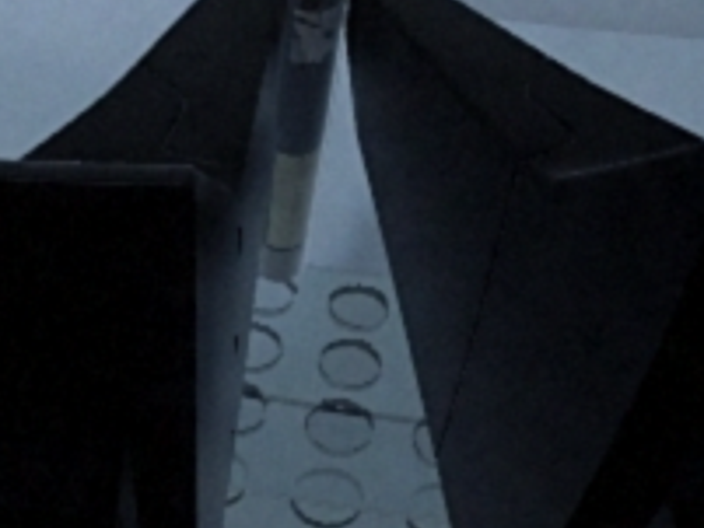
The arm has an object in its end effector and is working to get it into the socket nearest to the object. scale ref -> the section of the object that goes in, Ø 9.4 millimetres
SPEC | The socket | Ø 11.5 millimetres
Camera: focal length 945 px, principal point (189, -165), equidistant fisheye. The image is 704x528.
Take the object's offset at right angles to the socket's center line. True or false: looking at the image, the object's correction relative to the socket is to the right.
False
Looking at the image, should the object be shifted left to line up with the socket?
Yes
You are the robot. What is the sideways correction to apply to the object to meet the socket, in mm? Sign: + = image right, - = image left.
-2.9 mm
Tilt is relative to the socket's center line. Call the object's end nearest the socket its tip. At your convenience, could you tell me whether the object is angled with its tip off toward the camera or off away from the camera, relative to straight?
Away
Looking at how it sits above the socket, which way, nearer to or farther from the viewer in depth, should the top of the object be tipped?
Away from the viewer
